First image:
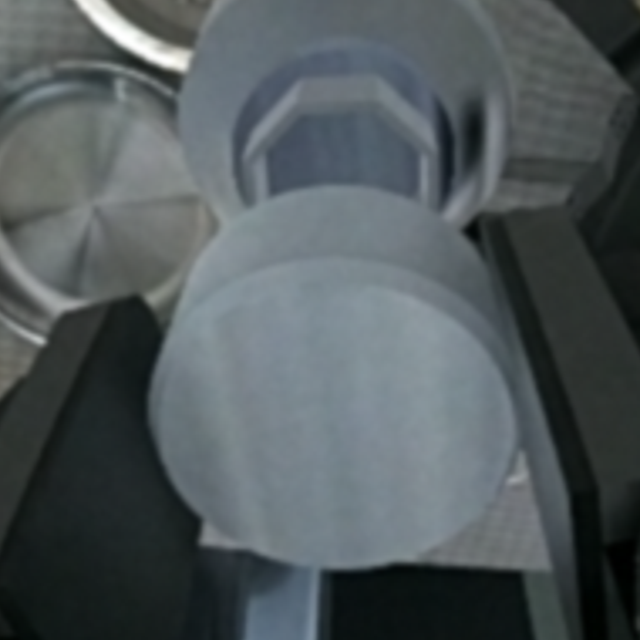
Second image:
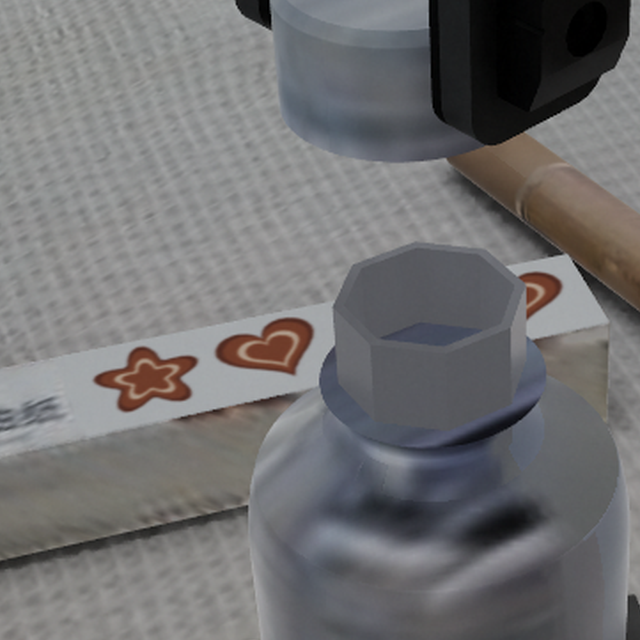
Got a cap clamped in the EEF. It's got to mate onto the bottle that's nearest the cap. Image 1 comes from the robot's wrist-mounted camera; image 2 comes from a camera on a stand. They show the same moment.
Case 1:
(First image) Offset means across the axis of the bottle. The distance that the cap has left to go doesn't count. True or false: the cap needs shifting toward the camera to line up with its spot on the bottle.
True
